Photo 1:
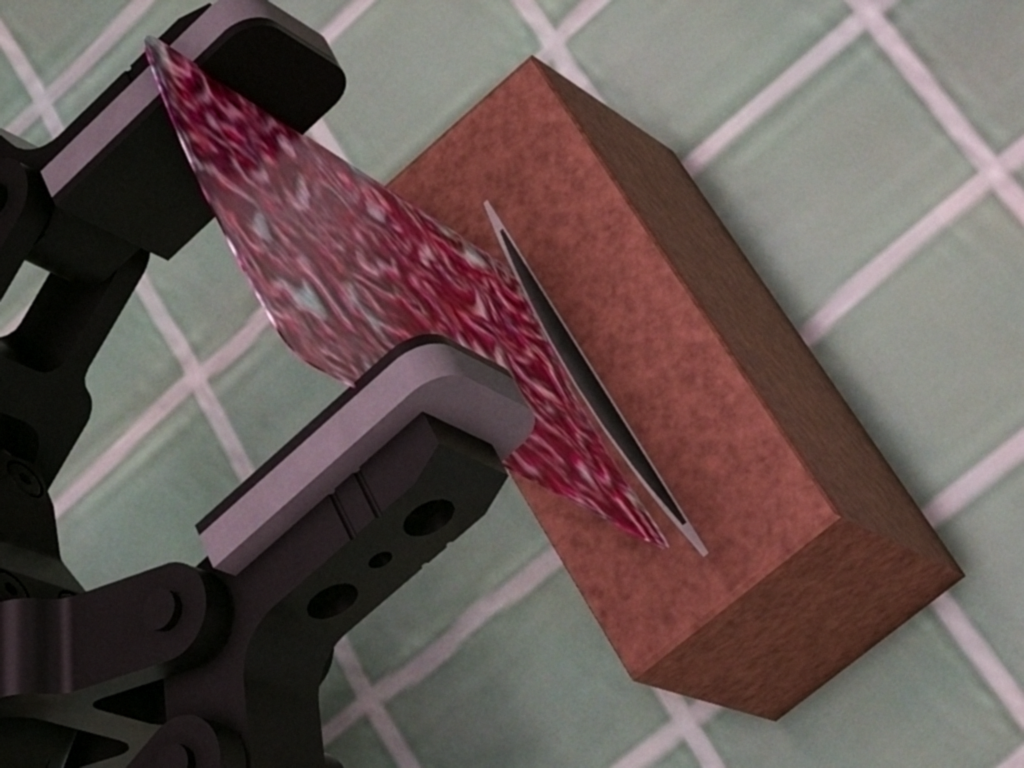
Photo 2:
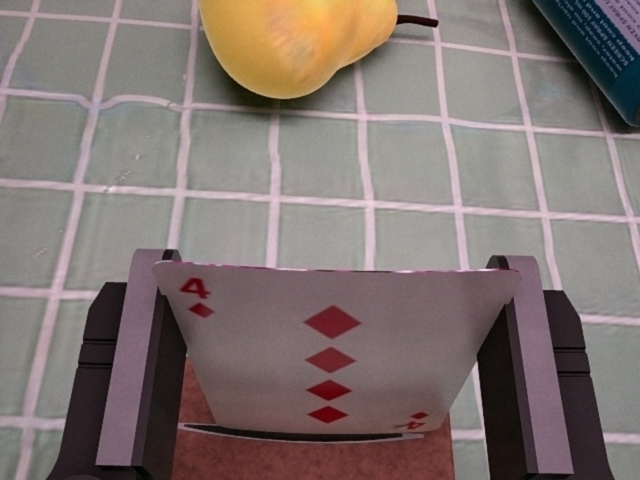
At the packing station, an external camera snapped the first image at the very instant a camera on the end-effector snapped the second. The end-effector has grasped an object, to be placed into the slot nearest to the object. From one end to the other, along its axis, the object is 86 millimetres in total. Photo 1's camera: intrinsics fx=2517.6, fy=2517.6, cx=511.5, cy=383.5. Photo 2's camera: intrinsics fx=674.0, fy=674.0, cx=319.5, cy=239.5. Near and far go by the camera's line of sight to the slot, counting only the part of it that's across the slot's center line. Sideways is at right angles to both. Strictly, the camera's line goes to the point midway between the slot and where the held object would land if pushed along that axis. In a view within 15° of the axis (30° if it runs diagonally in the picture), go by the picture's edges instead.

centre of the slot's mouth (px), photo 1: [583, 376]
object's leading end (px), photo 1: [587, 409]
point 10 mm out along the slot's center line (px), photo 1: [550, 360]
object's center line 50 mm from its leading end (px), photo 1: [386, 291]
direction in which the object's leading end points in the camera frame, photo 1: [0.54, 0.31, 0.78]
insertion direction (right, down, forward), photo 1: [0.50, 0.23, 0.83]
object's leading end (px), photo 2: [328, 431]
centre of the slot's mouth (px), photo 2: [294, 435]
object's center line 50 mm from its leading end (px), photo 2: [332, 358]
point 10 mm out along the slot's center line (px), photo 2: [297, 424]
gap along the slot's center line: 6 mm
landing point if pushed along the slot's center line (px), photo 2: [325, 437]
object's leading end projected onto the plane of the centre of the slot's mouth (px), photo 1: [608, 419]

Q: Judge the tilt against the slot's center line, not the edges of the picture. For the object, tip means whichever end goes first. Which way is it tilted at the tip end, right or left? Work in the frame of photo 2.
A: right

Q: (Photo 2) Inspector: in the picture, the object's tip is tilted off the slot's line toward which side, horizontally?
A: Right

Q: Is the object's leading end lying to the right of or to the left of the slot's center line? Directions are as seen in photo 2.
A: right

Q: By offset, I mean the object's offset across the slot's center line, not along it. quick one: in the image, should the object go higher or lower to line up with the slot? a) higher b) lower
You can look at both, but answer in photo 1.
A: a

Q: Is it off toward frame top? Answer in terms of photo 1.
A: No
